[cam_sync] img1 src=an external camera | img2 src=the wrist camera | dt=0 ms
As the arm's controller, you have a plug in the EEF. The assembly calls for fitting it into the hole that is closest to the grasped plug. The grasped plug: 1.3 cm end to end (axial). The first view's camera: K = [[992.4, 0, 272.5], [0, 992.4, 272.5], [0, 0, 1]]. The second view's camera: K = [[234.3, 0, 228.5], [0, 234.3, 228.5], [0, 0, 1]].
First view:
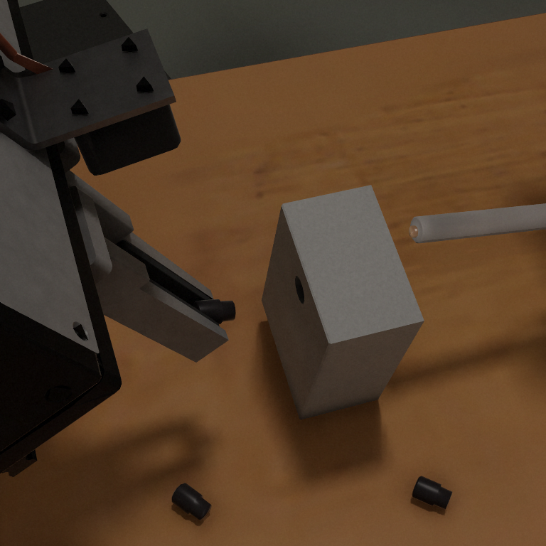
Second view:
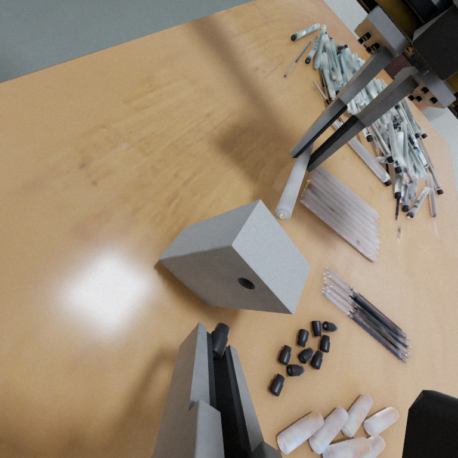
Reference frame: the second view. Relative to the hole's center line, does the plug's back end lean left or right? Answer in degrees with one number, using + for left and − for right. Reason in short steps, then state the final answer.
Leading end at (223, 327)
10 mm back along its center line: (214, 348)
If it were straight, that would be at (212, 348)
The difference has a component of 2.0 px right
At about 2.43 px/mm, that's 2.0 / 2.43 = 0.8 mm
Its back end leans asin(0.8 / 10) = 5° that way, so its leading end points left
Answer: -5
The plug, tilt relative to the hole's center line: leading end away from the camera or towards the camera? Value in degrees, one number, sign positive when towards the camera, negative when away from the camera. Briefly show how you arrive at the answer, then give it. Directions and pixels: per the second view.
If it were straight, the plug would be seen about 76° from end-on
It's seen about 64° from end-on
Its back end leans 76 - 64 = 12° towards the camera, so its leading end points away from the camera
Answer: -12
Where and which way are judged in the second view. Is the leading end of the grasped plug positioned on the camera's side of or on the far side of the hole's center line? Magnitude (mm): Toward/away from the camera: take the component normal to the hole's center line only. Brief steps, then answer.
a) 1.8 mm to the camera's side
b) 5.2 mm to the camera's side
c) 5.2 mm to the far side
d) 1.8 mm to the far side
The second view: leading end at (223, 327), hole at (246, 283)
The first view: leading end at (232, 310), hole at (299, 289)
Let g be the gap along the axis, d the offset away from the second view's camera, and s the offset to the right in the second view
s ≈ -0.1 mm
In the second view it looks 21.6 mm out along the axis: 0.9 g + 0.43 d = 21.6
In the first view it looks 1.5 mm across the axis (down is positive): 0.87 d + 0.5 s = 1.5
Solving: g = 23.1 mm, d = 1.8 mm
Answer: d
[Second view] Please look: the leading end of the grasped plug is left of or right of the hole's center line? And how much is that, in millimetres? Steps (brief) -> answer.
Leading end at (223, 327), hole at (246, 283)
Gap along the axis ≈ 23.0 mm
Pushed straight in, it lands at (245, 284)
Its miss has a component of 0.1 px left
Scale that way ≈ 2.03 px/mm
Offset = 0.1 / 2.03 = 0.0 mm
Answer: 0.0 mm
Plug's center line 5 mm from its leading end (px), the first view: (217, 311)
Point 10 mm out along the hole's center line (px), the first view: (270, 296)
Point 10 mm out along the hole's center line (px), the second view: (237, 300)
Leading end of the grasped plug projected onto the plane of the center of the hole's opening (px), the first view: (300, 294)
